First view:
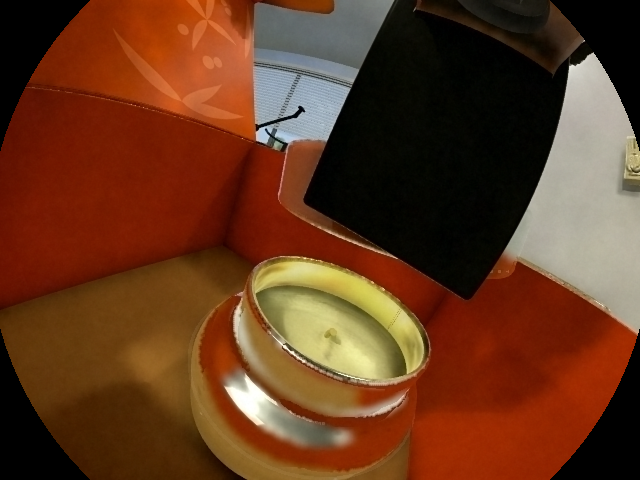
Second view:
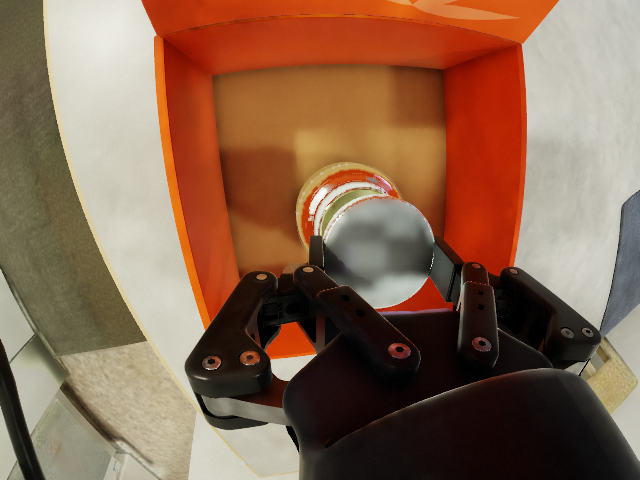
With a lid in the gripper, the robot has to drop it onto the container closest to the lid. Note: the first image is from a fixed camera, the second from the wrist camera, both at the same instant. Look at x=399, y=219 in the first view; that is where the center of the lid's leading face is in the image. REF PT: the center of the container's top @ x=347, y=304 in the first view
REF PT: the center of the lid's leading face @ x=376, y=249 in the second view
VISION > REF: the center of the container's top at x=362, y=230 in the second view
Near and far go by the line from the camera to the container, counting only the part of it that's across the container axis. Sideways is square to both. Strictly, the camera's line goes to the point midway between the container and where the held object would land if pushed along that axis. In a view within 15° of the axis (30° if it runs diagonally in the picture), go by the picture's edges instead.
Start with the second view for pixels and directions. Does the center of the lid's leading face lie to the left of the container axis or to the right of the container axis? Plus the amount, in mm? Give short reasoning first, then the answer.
Leading end at x=376, y=249, container at x=362, y=230
Gap along the axis ≈ 28.1 mm
Pushed straight on, it lands at x=363, y=234
Its miss has a component of 1.7 px right
Scale that way ≈ 1.45 px/mm
Offset = 1.7 / 1.45 = 1.2 mm
=> Right, 1.2 mm
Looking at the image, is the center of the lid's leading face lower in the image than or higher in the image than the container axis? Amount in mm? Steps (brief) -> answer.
Leading end at x=376, y=249, container at x=362, y=230
Gap along the axis ≈ 28.1 mm
Pushed straight on, it lands at x=363, y=234
Its miss has a component of 3.6 px toward the bottom of the picture
Scale that way ≈ 1.44 px/mm
Offset = 3.6 / 1.44 = 2.5 mm
=> Lower, 2.5 mm
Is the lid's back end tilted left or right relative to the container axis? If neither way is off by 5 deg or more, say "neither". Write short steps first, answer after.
Leading end at x=376, y=249
10 mm back along its center line: x=380, y=253
If it were straight, that would be at x=382, y=256
The difference has a component of 2.3 px left
At about 1.73 px/mm, that's 2.3 / 1.73 = 1.3 mm
Its back end leans asin(1.3 / 10) = 7° that way, so its leading end points right
=> Left
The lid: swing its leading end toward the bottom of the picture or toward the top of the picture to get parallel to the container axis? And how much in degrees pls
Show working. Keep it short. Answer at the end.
Leading end at x=376, y=249
10 mm back along its center line: x=380, y=253
If it were straight, that would be at x=382, y=256
The difference has a component of 2.4 px toward the top of the picture
At about 1.7 px/mm, that's 2.4 / 1.7 = 1.4 mm
Its back end leans asin(1.4 / 10) = 8° that way, so its leading end points toward the bottom of the picture
=> Up, 8 deg
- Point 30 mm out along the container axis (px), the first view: x=394, y=209
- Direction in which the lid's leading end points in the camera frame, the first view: [-0.20, 0.92, 0.34]
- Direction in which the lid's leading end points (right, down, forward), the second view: [0.00, -0.19, 0.98]
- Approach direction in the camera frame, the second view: [-0.13, -0.33, 0.94]
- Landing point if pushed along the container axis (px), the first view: x=355, y=306
